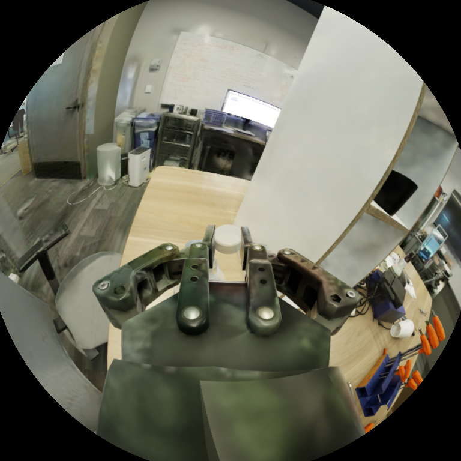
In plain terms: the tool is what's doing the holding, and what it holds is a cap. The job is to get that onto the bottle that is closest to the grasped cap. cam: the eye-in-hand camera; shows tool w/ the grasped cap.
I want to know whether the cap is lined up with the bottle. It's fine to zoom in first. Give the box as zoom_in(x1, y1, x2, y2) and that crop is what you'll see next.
zoom_in(180, 200, 280, 300)
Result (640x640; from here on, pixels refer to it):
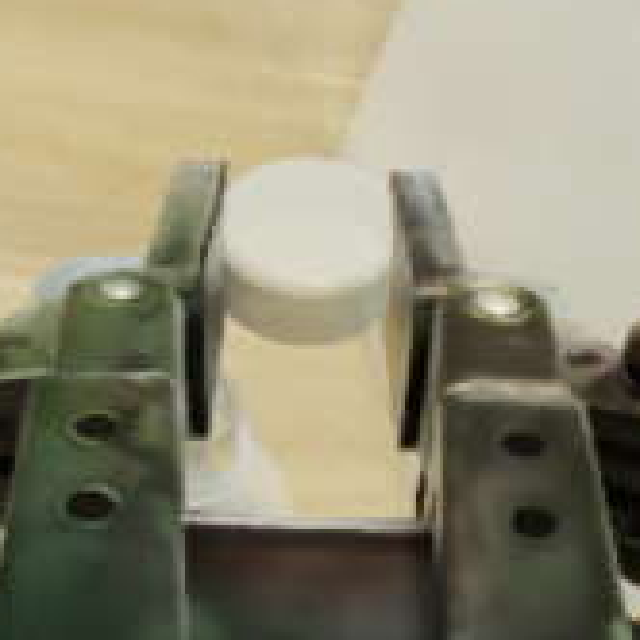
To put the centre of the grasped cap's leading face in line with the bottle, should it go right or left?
left
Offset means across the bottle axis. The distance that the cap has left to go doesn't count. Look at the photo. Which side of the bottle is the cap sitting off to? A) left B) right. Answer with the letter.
B
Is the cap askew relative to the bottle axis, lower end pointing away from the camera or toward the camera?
away
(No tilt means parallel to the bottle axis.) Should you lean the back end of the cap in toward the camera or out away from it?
away
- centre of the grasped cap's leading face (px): [305, 274]
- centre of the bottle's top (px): [185, 392]
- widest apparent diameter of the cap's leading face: 183 px
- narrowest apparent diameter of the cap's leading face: 136 px
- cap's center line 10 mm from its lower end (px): [308, 224]
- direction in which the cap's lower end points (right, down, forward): [-0.05, 0.71, 0.70]
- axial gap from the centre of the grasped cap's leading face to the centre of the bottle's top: 36 mm
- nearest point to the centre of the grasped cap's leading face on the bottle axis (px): [240, 243]
